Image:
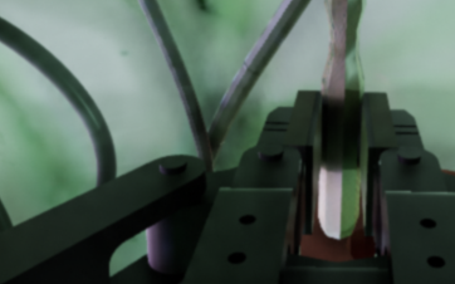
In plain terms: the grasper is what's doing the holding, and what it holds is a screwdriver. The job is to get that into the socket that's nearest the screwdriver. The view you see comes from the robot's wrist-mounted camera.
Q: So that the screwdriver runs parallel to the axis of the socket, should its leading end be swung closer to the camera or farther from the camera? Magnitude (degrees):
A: Farther, 2 degrees
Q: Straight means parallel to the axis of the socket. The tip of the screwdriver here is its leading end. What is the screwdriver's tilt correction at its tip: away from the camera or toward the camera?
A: The tip needs 2° away from the camera.
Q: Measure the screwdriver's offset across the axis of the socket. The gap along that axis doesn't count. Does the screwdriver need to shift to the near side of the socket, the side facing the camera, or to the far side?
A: near
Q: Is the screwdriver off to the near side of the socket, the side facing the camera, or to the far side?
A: far
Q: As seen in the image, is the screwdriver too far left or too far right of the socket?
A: Too far left
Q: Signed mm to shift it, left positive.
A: -8.7 mm
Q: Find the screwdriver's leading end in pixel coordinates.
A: [338, 226]
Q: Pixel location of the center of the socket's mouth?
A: [367, 244]
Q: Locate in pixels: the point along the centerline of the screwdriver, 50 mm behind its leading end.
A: [341, 74]
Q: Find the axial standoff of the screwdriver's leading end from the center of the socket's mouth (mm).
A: 3.0 mm
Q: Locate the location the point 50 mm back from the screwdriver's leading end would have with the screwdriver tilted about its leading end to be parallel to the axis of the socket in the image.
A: [336, 77]
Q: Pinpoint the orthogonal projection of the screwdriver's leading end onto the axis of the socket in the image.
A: [368, 236]
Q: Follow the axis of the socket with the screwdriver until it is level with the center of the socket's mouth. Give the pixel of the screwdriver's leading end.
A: [338, 234]
